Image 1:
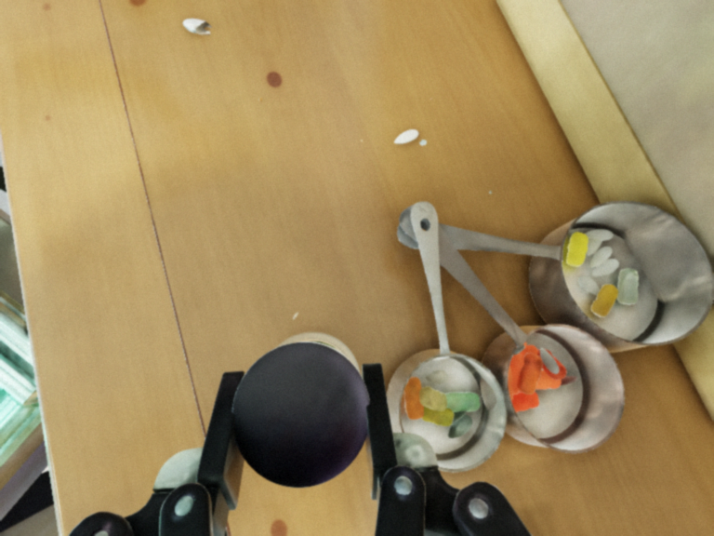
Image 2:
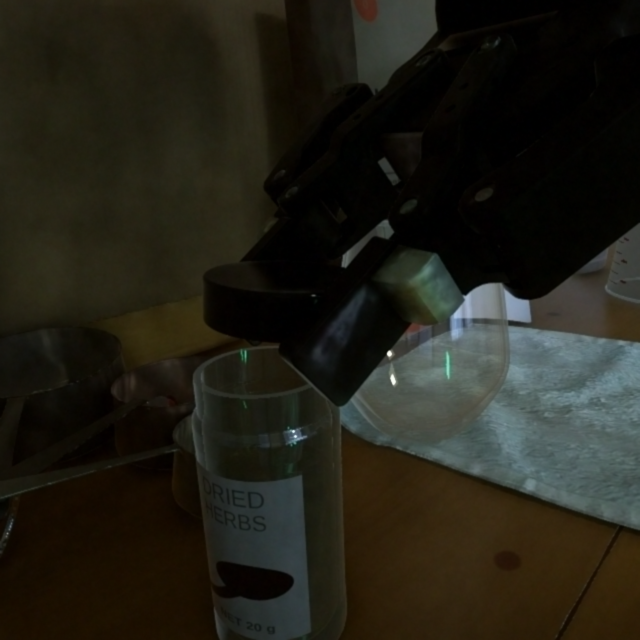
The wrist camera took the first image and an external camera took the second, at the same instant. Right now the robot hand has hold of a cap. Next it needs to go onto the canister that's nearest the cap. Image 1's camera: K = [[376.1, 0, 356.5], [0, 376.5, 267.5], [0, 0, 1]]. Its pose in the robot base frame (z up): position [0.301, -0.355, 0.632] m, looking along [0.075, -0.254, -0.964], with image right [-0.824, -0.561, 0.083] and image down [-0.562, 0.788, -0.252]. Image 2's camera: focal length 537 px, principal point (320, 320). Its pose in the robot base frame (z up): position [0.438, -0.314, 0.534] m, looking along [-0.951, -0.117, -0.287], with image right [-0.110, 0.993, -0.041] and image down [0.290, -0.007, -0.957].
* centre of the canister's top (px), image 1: (310, 383)
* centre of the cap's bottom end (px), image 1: (304, 406)
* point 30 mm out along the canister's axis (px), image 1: (306, 387)
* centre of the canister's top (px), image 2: (263, 369)
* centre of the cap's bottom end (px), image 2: (285, 317)
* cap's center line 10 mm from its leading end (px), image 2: (286, 281)
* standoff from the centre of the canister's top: 14 mm
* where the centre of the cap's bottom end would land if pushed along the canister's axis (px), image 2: (288, 365)
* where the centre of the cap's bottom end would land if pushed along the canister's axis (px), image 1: (306, 402)
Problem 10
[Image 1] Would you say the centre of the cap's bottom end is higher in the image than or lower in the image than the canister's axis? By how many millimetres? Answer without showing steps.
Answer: lower, 7 mm
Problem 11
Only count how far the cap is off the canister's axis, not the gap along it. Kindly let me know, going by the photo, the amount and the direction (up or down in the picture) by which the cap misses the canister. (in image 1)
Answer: Down, 7 mm
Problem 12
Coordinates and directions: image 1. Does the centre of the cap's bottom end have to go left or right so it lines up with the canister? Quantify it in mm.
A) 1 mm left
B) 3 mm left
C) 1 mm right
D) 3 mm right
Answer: C
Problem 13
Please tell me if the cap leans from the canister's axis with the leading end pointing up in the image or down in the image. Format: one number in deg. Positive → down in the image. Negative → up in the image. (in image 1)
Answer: -4
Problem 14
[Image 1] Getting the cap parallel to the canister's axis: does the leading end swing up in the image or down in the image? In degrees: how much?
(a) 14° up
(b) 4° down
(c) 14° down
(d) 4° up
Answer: b
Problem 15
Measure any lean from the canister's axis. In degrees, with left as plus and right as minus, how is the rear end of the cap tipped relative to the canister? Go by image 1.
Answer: +2°
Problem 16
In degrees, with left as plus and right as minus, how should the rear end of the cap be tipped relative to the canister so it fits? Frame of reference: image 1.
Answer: -2°
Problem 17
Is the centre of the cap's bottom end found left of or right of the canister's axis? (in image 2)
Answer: right
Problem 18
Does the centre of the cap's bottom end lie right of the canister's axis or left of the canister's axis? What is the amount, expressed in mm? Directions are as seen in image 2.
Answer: right, 7 mm
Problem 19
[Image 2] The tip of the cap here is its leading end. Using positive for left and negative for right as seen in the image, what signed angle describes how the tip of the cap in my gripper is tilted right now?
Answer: 5°
